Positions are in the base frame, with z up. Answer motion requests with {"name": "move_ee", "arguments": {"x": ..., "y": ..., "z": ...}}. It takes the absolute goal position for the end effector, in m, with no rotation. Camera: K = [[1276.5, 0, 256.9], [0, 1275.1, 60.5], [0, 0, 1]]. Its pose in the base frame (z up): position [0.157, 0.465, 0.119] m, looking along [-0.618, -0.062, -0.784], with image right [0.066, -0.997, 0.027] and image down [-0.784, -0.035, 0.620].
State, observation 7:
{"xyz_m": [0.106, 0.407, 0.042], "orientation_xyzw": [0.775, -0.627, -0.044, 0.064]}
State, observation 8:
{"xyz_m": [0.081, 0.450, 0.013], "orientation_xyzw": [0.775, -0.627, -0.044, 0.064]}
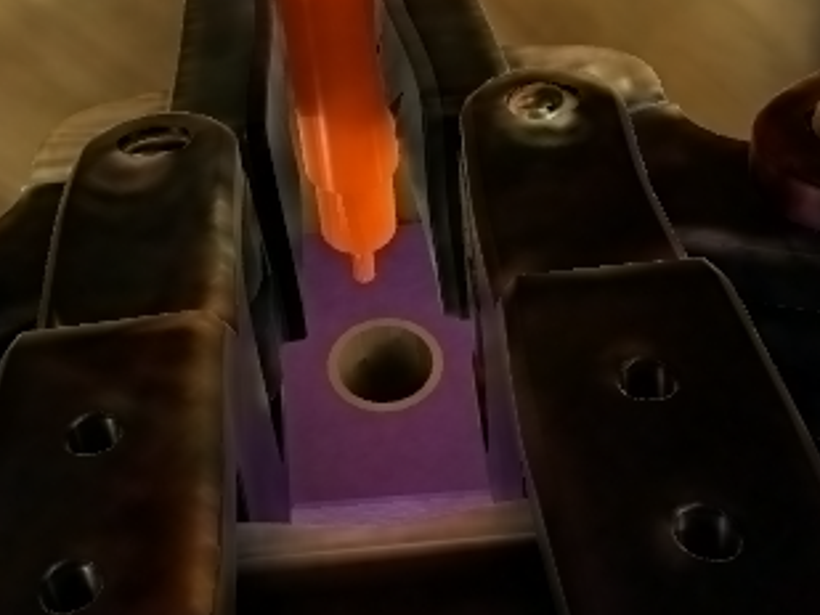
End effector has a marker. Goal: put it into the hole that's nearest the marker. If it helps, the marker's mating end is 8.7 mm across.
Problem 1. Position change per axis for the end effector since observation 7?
[-0.025, 0.043, -0.029]
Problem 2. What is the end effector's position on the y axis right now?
0.450
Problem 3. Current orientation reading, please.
[0.775, -0.627, -0.044, 0.064]
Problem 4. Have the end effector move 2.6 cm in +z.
{"name": "move_ee", "arguments": {"x": 0.081, "y": 0.450, "z": 0.039}}
